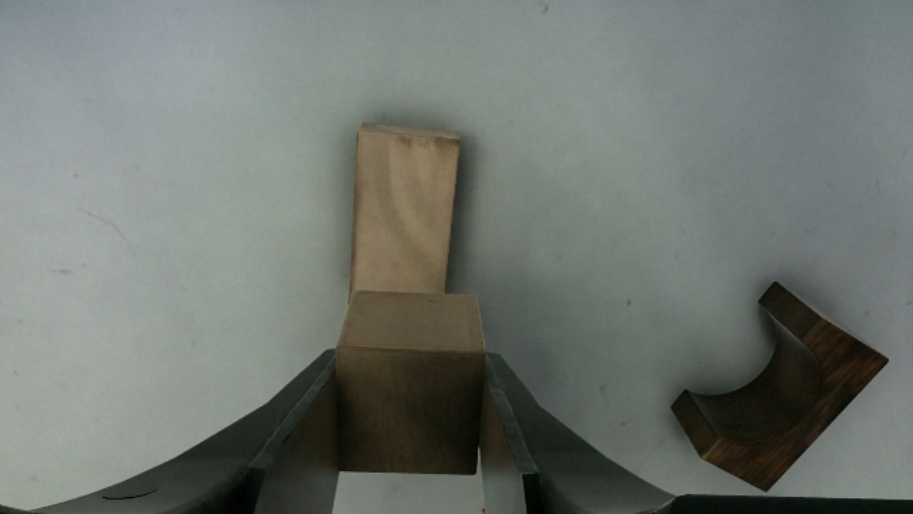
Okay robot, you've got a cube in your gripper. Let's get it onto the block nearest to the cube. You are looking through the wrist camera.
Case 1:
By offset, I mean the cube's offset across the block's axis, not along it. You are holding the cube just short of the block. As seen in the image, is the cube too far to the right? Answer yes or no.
Yes

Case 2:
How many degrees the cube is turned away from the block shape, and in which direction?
2° counterclockwise

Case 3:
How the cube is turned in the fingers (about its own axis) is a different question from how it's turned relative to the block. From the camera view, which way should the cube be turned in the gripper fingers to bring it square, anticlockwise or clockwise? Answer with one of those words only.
anticlockwise

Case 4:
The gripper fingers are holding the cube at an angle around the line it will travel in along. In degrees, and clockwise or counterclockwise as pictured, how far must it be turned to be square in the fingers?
2 degrees, counterclockwise

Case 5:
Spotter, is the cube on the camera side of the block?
Yes

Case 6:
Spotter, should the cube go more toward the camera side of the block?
No
